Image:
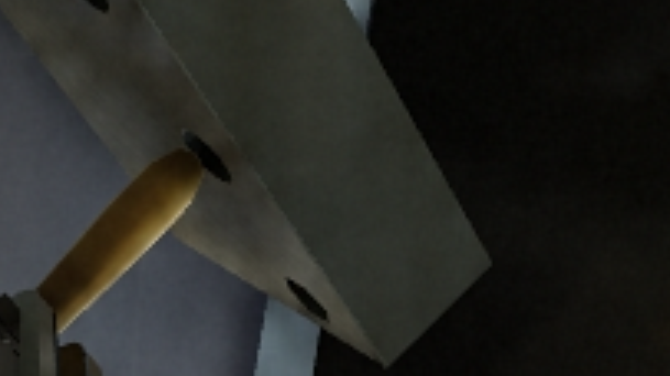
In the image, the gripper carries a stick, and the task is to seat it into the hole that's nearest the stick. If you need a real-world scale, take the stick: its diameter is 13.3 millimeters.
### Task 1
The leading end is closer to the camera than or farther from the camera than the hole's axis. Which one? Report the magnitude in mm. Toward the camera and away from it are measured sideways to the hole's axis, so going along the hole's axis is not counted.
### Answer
Unclear from this view: probably between 11.0 mm closer and 2.0 mm farther. A closer look or another angle would help.
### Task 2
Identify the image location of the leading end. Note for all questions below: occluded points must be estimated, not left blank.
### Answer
x=194, y=157
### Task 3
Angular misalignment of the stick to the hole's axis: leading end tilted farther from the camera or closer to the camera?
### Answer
Farther
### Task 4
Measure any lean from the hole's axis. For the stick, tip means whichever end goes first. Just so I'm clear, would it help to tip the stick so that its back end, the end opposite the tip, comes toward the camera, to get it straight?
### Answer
No
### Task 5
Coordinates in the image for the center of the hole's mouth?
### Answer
x=206, y=156
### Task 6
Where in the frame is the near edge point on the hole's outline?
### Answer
x=213, y=150
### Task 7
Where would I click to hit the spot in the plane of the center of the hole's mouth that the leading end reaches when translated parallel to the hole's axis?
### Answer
x=200, y=151
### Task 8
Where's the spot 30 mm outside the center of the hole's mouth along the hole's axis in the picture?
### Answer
x=111, y=243
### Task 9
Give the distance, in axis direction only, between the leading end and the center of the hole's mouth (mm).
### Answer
2.1 mm
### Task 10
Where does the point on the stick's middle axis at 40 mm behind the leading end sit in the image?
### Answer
x=79, y=277
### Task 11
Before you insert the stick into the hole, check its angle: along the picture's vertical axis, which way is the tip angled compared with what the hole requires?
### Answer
Up
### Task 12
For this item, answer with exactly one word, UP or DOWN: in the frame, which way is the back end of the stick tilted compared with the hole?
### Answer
DOWN
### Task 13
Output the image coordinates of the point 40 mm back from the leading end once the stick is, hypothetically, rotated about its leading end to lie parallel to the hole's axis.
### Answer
x=66, y=273
